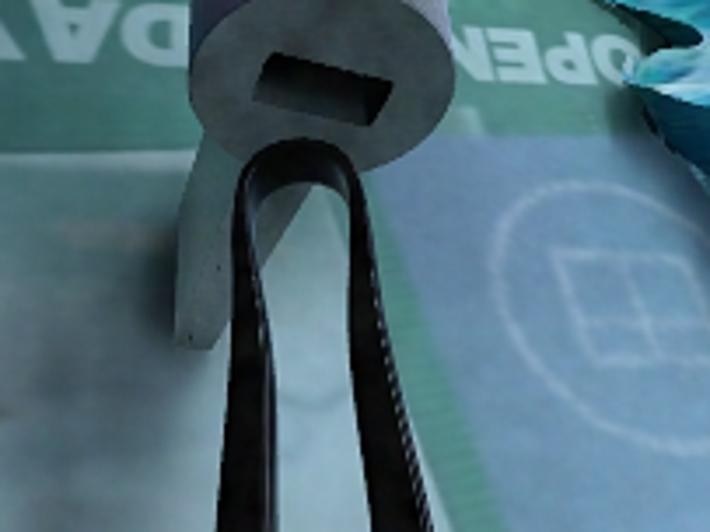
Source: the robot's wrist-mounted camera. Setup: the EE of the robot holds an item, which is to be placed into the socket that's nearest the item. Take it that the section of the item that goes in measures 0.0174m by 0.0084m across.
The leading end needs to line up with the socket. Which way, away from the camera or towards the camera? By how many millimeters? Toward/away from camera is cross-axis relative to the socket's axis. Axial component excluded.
1 mm towards
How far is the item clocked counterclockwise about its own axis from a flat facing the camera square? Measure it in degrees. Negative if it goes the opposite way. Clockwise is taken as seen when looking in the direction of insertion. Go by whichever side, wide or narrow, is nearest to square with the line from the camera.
3
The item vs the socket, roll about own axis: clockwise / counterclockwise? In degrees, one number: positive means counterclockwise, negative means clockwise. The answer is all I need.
25
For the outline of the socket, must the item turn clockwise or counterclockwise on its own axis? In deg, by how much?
25° clockwise
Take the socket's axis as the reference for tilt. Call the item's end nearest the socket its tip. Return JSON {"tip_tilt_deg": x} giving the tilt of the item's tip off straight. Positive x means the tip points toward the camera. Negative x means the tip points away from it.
{"tip_tilt_deg": 3}
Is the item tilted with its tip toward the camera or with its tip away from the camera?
It's tilted 3° with its tip toward the camera.
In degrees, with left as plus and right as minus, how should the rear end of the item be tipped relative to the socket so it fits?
+2°
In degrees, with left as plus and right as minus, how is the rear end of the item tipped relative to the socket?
-2°
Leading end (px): [296, 155]
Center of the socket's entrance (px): [322, 91]
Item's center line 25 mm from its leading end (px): [308, 313]
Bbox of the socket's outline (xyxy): [248, 50, 397, 128]
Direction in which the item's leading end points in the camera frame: [-0.07, -0.85, 0.53]
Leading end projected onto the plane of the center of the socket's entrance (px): [294, 98]
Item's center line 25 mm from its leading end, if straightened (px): [302, 309]
